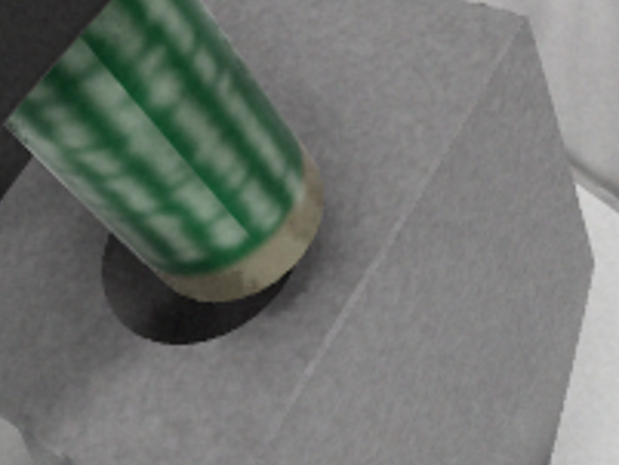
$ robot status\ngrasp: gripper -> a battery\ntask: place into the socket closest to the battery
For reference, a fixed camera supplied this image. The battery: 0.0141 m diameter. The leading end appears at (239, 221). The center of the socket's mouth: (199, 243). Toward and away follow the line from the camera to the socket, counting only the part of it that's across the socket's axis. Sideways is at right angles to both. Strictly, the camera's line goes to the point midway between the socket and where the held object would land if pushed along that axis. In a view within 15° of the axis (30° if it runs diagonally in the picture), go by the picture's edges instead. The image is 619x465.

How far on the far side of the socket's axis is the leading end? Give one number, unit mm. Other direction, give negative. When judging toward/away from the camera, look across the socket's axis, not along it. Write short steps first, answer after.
Leading end at (239, 221), socket at (199, 243)
Gap along the axis ≈ 4.7 mm
Pushed straight in, it lands at (262, 252)
Its miss has a component of 45.9 px closer to the camera
Scale that way ≈ 10.05 px/mm
Offset = 45.9 / 10.05 = 4.6 mm
Final answer: -4.6
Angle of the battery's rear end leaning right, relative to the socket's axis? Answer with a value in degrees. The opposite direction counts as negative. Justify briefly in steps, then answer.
Leading end at (239, 221)
20 mm back along its center line: (102, 59)
If it were straight, that would be at (114, 54)
The difference has a component of 12.5 px left
At about 16.47 px/mm, that's 12.5 / 16.47 = 0.8 mm
Its rear end leans asin(0.8 / 20) = 2° that way, so its leading end points right
Final answer: -2
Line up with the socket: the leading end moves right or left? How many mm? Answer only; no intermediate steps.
3.4 mm left
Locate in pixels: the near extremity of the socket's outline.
(255, 316)
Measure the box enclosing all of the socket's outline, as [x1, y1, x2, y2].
[101, 151, 303, 344]
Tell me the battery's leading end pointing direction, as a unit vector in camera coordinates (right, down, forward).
[0.39, 0.53, 0.75]
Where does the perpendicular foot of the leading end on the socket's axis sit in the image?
(174, 213)
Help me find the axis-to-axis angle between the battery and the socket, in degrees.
2
